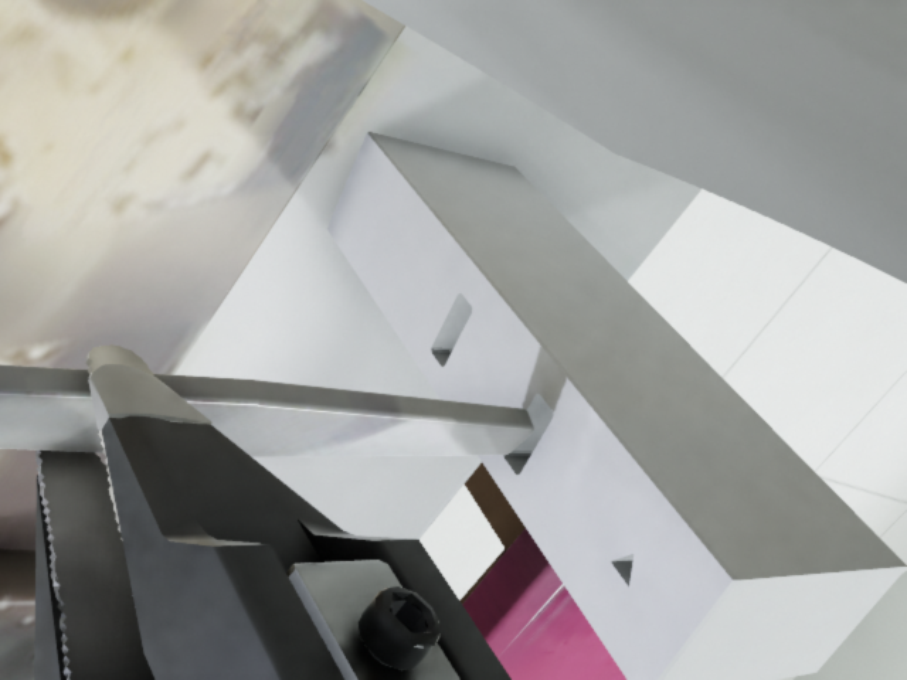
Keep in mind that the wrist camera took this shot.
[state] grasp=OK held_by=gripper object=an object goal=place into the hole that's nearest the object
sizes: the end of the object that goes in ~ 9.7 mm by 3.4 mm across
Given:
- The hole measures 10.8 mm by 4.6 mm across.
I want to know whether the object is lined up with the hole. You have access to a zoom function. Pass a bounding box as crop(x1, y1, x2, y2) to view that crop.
crop(330, 280, 650, 600)
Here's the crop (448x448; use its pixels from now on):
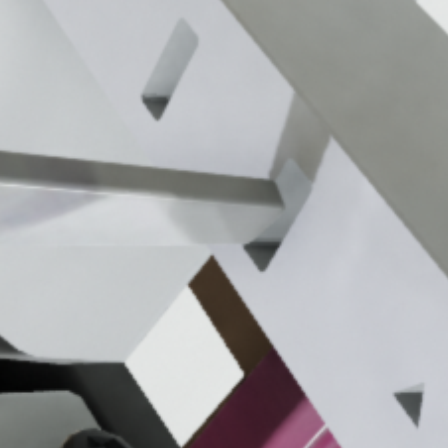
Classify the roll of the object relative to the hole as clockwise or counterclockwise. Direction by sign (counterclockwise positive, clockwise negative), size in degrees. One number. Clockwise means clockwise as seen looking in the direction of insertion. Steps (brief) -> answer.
Across its leading end, its midline runs from [259, 197] to [271, 227]
Matched to the hole, that would run from [256, 200] to [273, 224]
So it's rolled about 16° clockwise
Final answer: -16
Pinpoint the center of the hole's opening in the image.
[276, 215]
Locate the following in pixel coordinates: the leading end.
[265, 212]
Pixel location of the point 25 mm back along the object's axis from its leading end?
[32, 200]
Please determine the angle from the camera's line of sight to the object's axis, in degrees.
50 degrees
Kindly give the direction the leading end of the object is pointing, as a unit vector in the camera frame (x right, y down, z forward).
[0.81, 0.09, 0.59]
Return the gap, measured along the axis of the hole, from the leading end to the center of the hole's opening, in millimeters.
1.6 mm
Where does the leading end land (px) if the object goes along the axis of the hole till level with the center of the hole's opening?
[277, 213]
